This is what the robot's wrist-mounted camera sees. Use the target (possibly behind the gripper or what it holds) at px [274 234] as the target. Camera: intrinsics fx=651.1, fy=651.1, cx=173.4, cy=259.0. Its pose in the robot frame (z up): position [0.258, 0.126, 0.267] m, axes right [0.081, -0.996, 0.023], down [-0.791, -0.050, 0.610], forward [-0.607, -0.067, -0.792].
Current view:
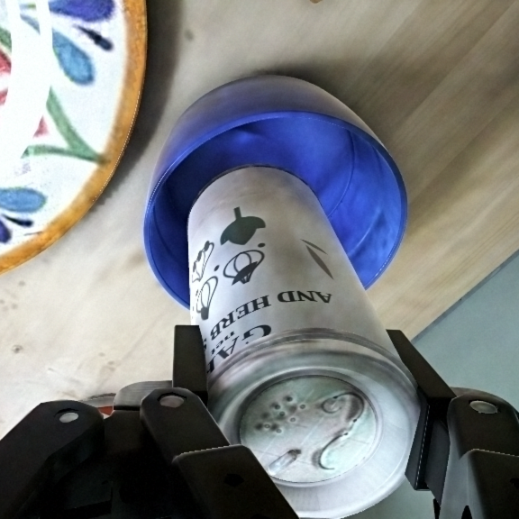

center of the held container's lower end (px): (255, 229)
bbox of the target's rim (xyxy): [149, 118, 401, 325]
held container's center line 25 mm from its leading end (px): (263, 260)
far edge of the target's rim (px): (294, 322)
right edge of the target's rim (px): (402, 204)
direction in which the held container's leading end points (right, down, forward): [0.01, -0.46, 0.89]
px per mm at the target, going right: 2.5
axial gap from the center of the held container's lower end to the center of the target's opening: 24 mm
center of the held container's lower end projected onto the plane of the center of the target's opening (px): (247, 193)
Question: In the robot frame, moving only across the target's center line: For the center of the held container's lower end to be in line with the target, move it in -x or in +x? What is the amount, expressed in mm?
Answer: 19 mm -x
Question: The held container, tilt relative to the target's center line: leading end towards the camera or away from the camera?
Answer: away
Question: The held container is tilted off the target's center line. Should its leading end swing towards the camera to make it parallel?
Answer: yes
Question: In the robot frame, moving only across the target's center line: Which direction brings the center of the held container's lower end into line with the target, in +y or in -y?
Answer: -y
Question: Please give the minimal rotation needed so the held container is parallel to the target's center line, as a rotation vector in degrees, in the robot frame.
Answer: [3, -10, 0]
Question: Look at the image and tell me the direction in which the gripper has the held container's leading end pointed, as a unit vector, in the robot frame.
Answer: [-0.18, -0.05, -0.98]
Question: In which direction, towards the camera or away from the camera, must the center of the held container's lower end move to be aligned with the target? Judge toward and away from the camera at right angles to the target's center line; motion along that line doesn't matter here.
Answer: away
